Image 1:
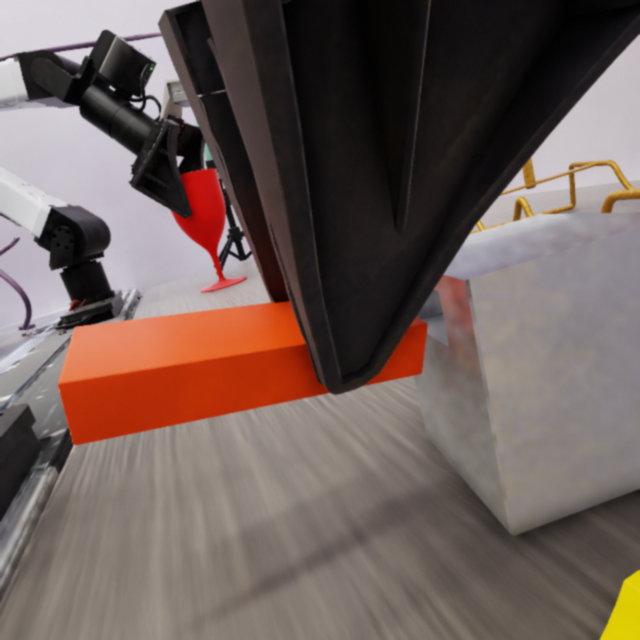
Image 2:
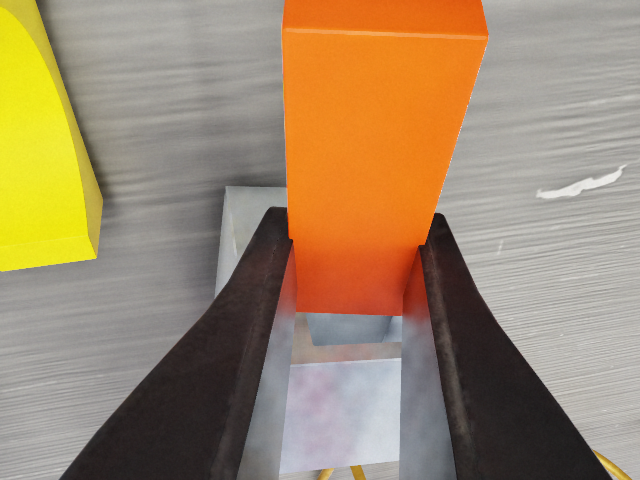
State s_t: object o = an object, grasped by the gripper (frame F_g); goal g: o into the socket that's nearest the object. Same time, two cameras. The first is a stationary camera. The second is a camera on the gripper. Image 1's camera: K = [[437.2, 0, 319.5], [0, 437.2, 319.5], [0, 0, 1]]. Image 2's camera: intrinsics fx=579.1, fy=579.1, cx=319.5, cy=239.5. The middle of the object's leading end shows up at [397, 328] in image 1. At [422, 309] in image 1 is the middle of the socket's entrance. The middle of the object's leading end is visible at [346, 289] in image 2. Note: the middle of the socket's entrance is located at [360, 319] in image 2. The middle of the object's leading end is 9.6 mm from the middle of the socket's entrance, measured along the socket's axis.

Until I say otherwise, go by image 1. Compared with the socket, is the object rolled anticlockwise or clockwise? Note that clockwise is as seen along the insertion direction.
clockwise
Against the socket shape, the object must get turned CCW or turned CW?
CCW
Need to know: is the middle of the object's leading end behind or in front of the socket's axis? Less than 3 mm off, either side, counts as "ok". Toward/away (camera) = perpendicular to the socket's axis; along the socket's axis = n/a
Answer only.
in front
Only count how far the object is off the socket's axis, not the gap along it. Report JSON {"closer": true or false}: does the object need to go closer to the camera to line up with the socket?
{"closer": false}
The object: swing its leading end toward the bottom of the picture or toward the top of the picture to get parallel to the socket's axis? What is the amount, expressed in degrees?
7.3° up
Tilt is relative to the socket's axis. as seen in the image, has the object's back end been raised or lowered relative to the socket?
it's been raised.
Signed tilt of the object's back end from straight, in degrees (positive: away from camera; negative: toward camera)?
-14.8°
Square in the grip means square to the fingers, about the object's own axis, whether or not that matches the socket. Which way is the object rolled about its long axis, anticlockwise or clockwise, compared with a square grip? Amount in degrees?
2.6° anticlockwise
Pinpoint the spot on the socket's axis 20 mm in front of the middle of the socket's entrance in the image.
[354, 330]
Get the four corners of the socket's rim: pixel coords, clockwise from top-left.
[399, 277], [438, 291], [449, 347], [409, 322]
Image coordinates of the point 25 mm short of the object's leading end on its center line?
[308, 343]
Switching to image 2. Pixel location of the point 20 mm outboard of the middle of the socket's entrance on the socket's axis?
[380, 262]
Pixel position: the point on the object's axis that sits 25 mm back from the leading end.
[354, 228]
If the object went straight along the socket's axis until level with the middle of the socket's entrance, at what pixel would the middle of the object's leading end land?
[338, 315]
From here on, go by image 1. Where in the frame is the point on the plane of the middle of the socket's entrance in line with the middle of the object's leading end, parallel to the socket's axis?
[431, 318]
